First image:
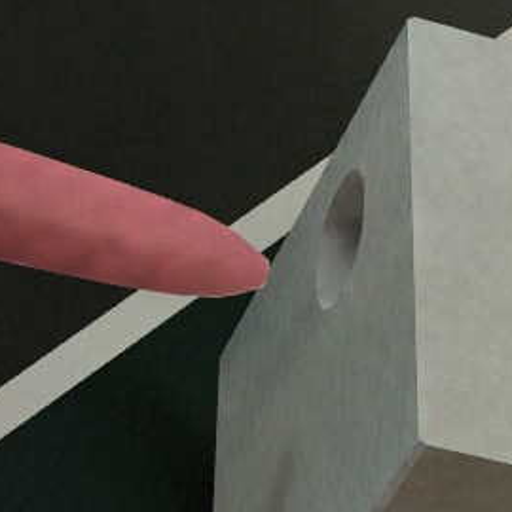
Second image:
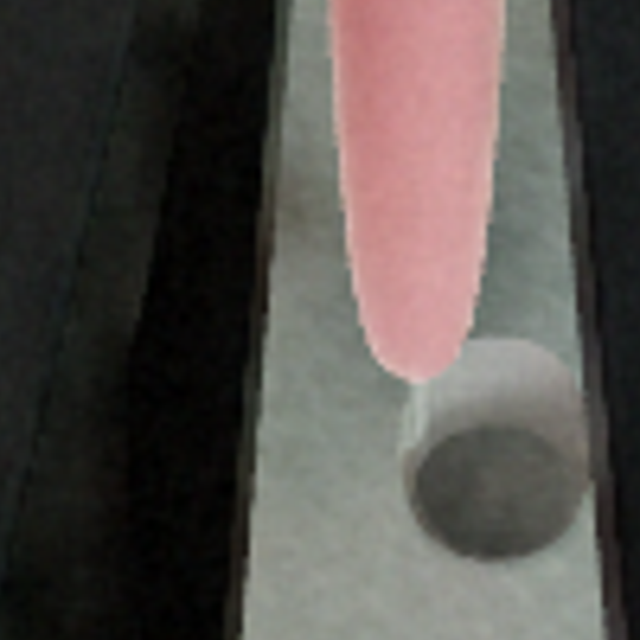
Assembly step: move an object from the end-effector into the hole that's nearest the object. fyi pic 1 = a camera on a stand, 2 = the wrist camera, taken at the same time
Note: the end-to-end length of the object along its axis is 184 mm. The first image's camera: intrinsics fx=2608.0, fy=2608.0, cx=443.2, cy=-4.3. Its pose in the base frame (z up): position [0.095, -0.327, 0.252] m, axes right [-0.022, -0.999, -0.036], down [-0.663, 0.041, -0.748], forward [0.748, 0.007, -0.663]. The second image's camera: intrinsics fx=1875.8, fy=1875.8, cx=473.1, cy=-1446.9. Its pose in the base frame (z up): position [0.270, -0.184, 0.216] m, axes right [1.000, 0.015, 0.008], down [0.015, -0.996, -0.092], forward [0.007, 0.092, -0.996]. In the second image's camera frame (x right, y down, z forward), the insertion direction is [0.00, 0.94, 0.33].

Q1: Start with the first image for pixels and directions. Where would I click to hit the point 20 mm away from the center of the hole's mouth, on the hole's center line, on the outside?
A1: [148, 190]
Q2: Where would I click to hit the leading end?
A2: [265, 274]
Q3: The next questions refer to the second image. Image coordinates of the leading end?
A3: [416, 361]
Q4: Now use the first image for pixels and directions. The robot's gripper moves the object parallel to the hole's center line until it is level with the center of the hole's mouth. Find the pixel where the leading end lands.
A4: [335, 291]
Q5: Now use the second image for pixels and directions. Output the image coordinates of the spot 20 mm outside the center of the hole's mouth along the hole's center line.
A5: [496, 274]
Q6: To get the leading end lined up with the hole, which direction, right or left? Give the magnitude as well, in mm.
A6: Right, 5.9 mm
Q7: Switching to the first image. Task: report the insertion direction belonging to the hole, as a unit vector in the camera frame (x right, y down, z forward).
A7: [0.92, 0.26, 0.28]
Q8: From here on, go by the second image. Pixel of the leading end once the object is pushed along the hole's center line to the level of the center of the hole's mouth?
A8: [417, 422]
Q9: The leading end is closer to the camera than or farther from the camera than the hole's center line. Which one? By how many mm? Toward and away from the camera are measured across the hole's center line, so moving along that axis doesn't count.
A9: Farther, 1.4 mm
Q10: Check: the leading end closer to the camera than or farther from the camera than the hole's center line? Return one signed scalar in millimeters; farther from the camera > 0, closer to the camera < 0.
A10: 1.4
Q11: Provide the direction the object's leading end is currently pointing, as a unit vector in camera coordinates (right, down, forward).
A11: [-0.01, 0.94, 0.35]
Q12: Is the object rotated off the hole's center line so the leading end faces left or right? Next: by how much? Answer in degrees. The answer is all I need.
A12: Left, 1 degree
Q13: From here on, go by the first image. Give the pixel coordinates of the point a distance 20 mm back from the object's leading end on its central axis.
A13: [69, 221]
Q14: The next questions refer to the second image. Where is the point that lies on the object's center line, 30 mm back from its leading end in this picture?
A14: [416, 102]
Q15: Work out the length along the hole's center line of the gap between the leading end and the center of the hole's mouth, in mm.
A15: 7.4 mm
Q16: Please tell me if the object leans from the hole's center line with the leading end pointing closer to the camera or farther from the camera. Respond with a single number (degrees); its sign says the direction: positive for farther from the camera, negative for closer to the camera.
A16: 1
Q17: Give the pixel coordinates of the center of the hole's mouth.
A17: [495, 444]
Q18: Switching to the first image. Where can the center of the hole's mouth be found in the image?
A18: [340, 238]
